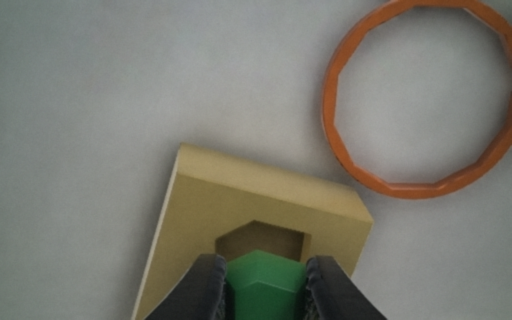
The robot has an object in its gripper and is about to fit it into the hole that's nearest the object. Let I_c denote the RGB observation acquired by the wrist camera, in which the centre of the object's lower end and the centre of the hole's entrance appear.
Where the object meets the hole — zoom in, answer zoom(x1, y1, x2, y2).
zoom(190, 150, 360, 320)
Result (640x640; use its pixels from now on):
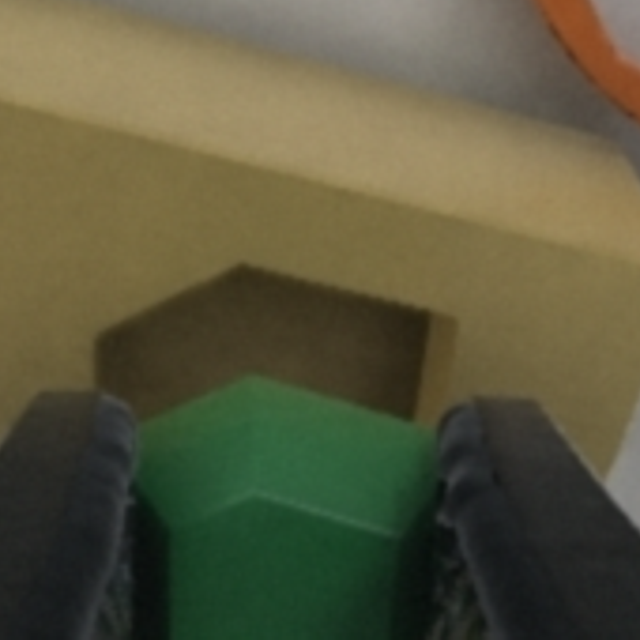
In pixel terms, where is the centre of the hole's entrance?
(265, 420)
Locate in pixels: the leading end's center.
(277, 493)
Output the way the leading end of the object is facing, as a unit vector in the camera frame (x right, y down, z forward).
[0.01, -0.18, 0.98]
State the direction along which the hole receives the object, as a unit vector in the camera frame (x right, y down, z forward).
[-0.08, -0.34, 0.94]
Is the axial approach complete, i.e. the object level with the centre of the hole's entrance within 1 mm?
no
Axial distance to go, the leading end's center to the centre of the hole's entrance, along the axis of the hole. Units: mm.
8 mm
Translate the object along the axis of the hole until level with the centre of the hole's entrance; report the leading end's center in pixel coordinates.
(265, 424)
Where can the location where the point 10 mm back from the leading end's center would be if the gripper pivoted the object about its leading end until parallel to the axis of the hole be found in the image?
(294, 591)
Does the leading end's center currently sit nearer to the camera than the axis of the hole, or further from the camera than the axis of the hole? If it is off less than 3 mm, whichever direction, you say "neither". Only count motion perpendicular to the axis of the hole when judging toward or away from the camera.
neither
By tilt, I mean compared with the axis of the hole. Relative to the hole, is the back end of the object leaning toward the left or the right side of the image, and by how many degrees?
Toward the left side, 4 degrees
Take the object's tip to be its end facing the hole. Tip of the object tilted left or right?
Right
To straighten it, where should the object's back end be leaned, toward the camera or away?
It should be leaned away from the camera.
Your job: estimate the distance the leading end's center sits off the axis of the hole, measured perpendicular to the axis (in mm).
0 mm
